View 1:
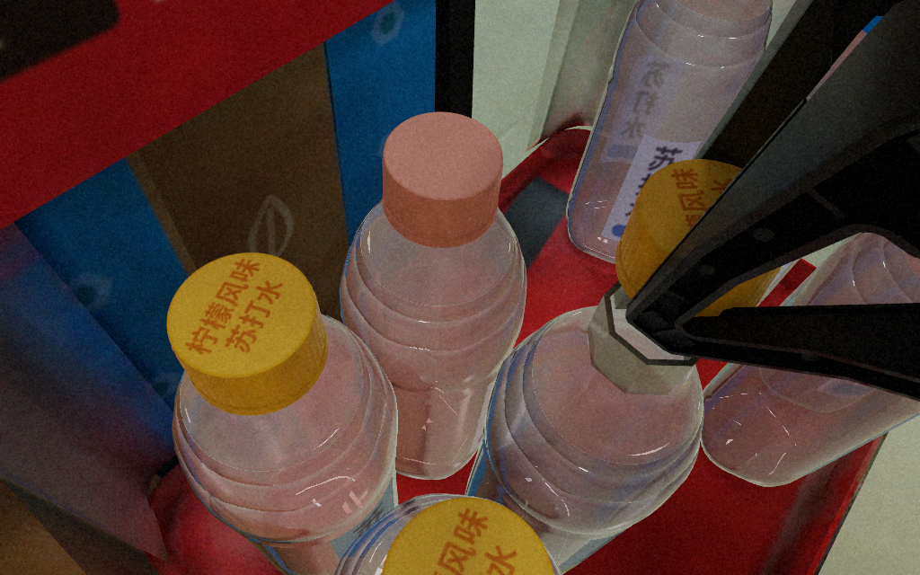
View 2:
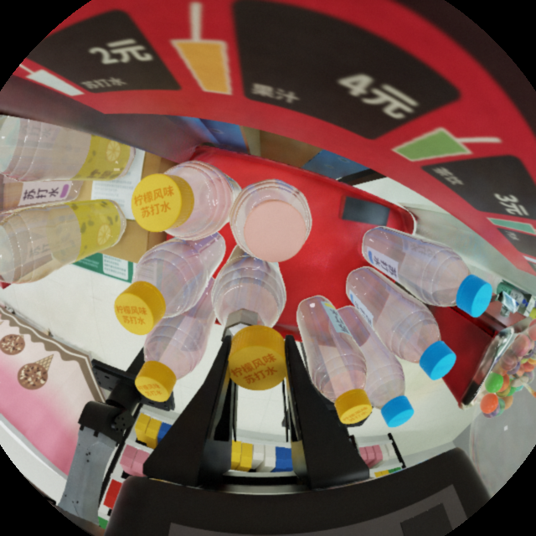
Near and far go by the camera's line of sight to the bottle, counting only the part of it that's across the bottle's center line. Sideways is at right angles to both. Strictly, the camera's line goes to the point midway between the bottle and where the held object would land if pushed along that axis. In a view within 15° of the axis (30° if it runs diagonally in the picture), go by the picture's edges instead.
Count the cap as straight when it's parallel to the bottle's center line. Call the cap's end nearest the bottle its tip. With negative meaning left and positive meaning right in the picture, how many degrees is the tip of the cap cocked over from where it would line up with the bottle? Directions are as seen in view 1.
4°
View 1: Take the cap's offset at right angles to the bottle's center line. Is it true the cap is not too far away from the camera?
No
